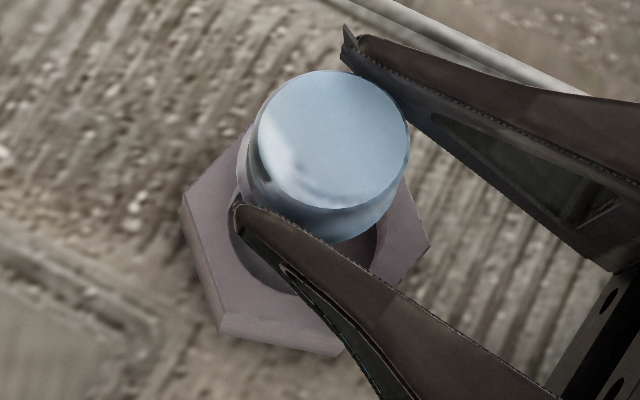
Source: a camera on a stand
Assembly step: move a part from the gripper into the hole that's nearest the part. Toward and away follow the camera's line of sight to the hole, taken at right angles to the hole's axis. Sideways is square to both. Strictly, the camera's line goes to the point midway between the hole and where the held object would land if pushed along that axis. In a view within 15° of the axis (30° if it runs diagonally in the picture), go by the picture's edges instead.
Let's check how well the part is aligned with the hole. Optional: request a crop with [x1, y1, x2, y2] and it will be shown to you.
[170, 0, 530, 360]
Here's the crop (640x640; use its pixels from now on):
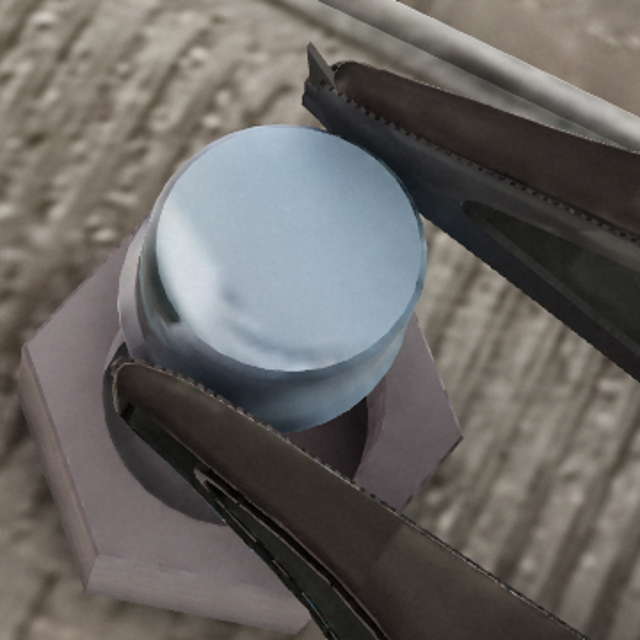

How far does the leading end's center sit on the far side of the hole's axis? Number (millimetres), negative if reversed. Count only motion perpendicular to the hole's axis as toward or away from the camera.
4.8

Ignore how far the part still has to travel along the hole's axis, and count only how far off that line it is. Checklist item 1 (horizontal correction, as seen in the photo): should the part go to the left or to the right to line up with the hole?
Right

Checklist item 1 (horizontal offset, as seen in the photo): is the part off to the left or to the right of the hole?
Left

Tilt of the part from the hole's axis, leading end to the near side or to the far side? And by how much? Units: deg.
near side, 1°

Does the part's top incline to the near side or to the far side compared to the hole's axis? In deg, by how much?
far side, 1°

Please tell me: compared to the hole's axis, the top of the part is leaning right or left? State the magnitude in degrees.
left, 1°

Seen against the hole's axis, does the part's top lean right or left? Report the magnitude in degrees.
left, 1°

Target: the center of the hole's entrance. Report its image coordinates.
[246, 390]

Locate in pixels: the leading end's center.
[264, 299]

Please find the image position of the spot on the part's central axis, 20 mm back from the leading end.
[288, 237]

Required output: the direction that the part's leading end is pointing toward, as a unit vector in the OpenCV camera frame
[-0.13, 0.31, 0.94]

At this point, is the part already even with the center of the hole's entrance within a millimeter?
no

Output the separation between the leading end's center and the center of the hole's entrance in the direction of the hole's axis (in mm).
19.4 mm

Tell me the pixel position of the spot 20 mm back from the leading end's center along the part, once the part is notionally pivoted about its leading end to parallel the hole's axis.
[289, 241]

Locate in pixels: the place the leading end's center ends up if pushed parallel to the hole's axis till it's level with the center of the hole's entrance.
[242, 348]

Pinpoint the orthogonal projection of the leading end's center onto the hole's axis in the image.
[267, 344]

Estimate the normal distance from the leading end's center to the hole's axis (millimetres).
5.5 mm
